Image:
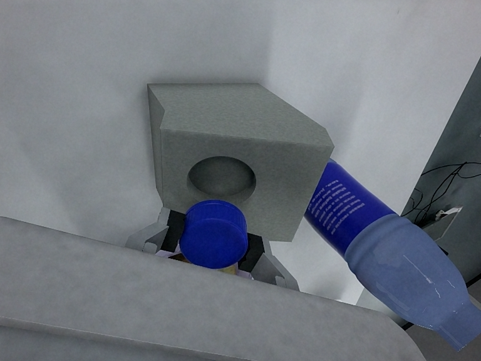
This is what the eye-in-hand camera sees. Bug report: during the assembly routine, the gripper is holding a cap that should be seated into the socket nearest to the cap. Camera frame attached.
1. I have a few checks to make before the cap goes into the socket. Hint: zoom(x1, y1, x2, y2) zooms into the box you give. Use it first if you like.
zoom(120, 120, 300, 300)
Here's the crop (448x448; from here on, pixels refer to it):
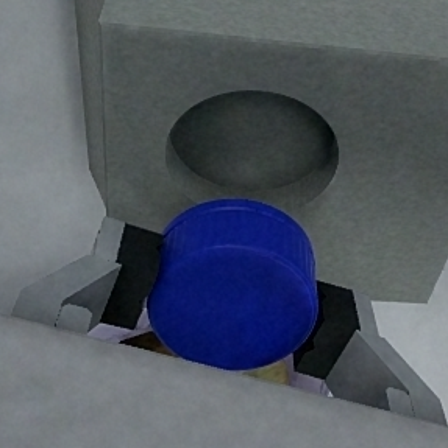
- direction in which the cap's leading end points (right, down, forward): [-0.06, -0.50, 0.86]
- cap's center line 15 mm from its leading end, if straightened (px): (232, 313)
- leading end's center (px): (234, 263)
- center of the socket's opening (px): (252, 159)
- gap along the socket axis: 20.8 mm
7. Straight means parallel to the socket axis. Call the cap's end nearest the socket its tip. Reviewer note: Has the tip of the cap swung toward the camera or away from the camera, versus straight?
The tip has swung 12° away from the camera.
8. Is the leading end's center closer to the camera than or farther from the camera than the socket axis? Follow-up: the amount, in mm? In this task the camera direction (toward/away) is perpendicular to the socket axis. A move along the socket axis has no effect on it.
farther, 16.9 mm
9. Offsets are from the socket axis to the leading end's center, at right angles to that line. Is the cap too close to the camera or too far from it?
Too far
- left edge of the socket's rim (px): (164, 157)
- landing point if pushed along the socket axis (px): (235, 204)
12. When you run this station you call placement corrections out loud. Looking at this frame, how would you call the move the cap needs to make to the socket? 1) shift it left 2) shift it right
2
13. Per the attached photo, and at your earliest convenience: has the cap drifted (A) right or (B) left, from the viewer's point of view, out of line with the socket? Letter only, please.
B
